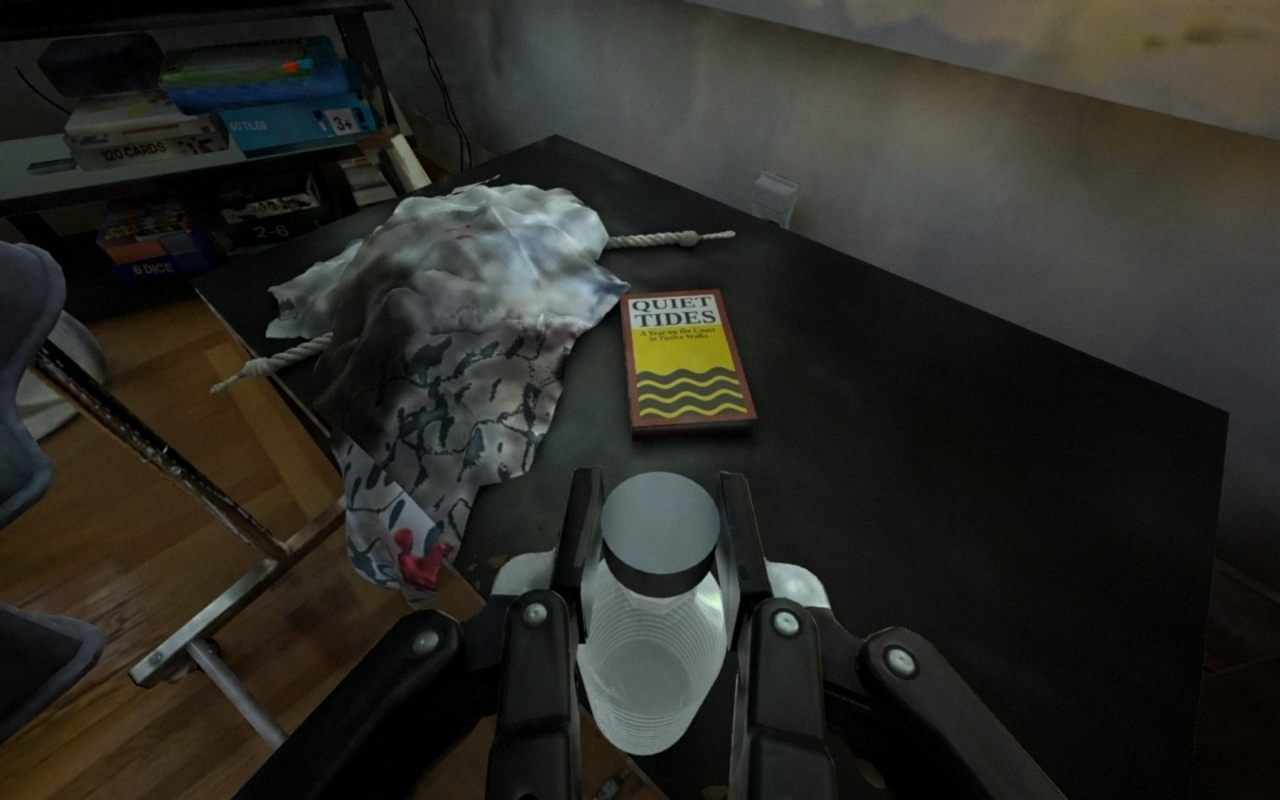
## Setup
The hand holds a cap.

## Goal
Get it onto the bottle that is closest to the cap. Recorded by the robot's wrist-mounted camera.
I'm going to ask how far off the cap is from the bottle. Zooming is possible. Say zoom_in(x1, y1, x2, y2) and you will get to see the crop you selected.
zoom_in(570, 450, 770, 650)
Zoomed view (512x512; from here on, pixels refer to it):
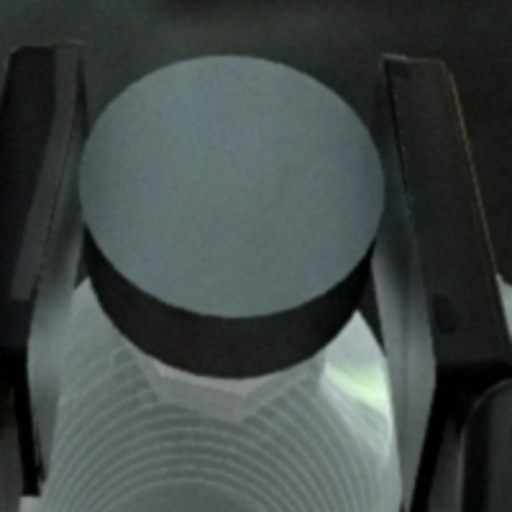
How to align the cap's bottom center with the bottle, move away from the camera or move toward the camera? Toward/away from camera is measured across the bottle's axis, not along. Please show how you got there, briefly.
Bottom at (227, 241), bottle at (223, 289)
Gap along the axis ≈ 21.0 mm
Pushed straight on, it lands at (218, 320)
Its miss has a component of 31.4 px toward the camera
Scale that way ≈ 8.33 px/mm
Offset = 31.4 / 8.33 = 3.8 mm
Answer: away
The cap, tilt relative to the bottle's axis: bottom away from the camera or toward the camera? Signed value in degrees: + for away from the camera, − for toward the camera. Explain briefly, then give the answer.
If it were straight, the cap would be seen about 25° from end-on
It's seen about 31° from end-on
Its top leans 31 - 25 = 6° away from the camera, so its bottom points toward the camera
Answer: -6
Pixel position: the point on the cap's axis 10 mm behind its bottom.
(230, 186)
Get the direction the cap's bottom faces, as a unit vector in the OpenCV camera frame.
[0.00, 0.73, 0.68]
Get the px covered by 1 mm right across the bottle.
8.5
